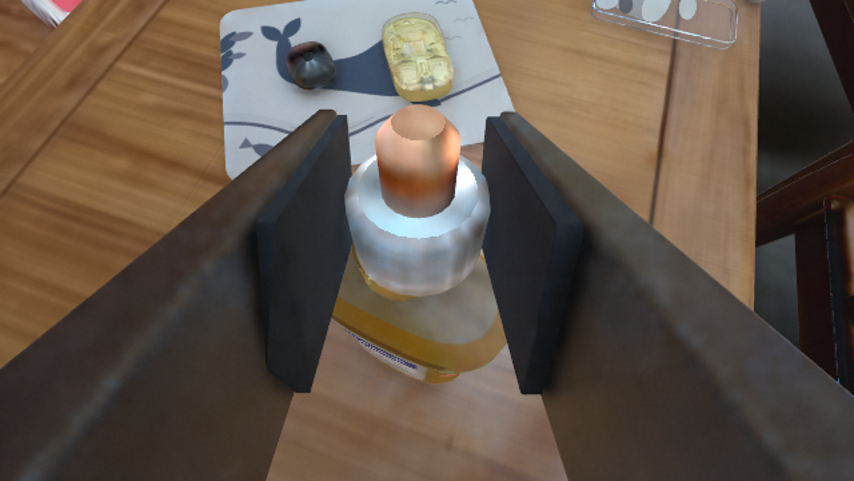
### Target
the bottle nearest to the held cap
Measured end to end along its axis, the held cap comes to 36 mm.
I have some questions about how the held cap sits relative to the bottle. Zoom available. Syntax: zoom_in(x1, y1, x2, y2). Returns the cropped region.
zoom_in(280, 90, 530, 340)
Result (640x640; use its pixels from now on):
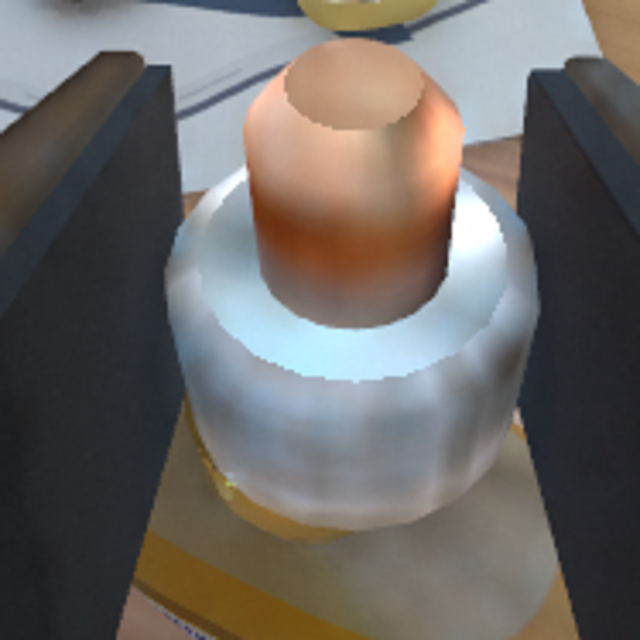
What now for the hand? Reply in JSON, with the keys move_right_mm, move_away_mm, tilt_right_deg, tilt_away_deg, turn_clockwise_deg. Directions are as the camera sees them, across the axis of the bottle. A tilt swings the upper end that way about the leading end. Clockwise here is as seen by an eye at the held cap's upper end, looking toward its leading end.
{"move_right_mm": -5.0, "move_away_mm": 2.5, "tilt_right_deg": -1, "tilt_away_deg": -12, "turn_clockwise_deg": 0}
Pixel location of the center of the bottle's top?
(304, 386)
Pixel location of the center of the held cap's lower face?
(354, 384)
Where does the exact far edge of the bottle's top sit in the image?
(297, 277)
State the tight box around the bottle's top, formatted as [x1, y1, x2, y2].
[182, 278, 425, 504]
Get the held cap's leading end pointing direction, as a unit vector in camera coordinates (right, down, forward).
[-0.02, 0.56, 0.83]
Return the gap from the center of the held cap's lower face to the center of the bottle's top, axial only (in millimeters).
5.9
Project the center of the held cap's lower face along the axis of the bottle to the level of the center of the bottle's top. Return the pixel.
(354, 406)
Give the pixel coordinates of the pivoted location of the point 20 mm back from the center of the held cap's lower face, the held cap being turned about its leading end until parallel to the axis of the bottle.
(353, 290)
